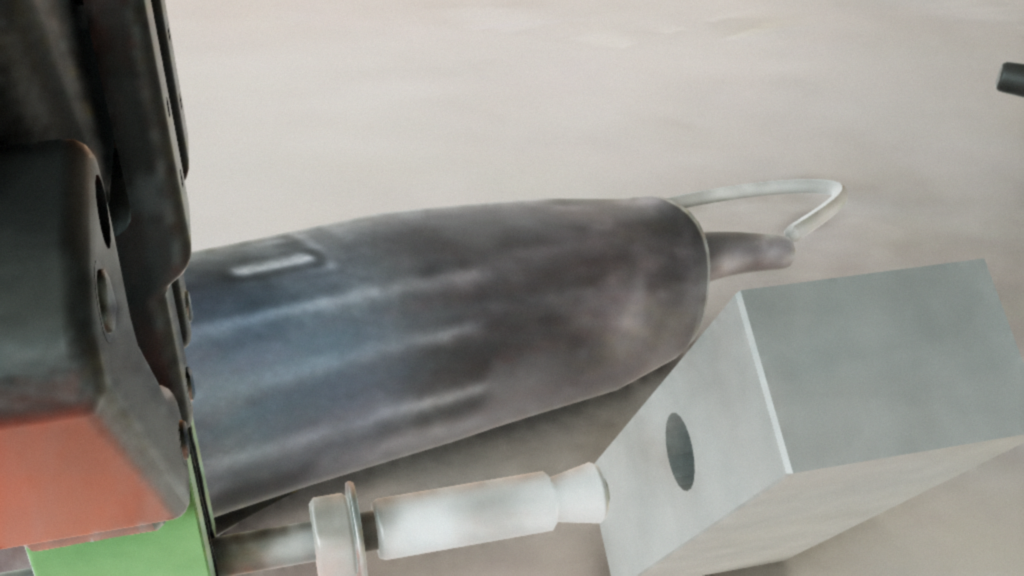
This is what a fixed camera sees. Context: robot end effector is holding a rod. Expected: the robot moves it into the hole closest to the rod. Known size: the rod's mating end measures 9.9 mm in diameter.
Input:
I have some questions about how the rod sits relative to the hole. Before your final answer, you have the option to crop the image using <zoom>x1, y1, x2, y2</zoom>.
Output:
<zoom>420, 126, 870, 576</zoom>
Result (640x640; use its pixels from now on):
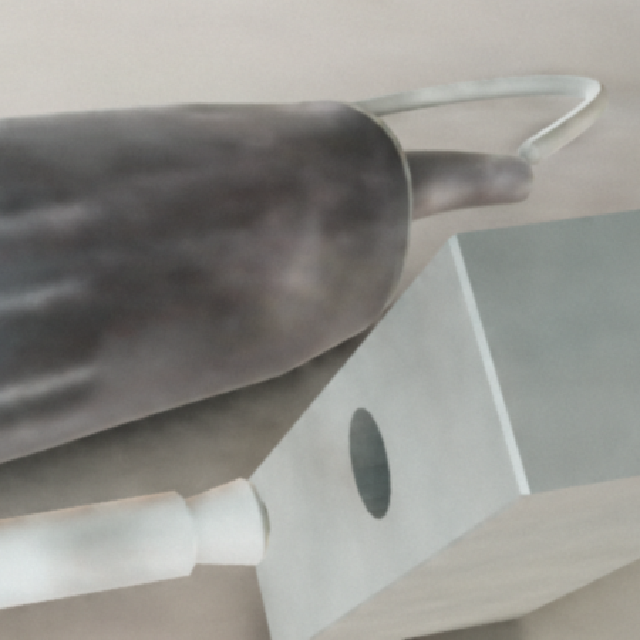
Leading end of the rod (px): [264, 518]
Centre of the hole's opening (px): [369, 463]
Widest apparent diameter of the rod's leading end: 82 px
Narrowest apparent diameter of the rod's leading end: 21 px
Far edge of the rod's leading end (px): [253, 519]
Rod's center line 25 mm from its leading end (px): [51, 555]
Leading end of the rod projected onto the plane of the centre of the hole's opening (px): [396, 496]

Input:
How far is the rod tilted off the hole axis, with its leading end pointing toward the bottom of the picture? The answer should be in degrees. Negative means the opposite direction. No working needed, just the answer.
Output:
-0.3

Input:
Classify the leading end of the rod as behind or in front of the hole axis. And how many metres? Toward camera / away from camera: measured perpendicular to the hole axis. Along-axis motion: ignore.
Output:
In front, 0.0074 m
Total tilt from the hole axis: 0.3 degrees
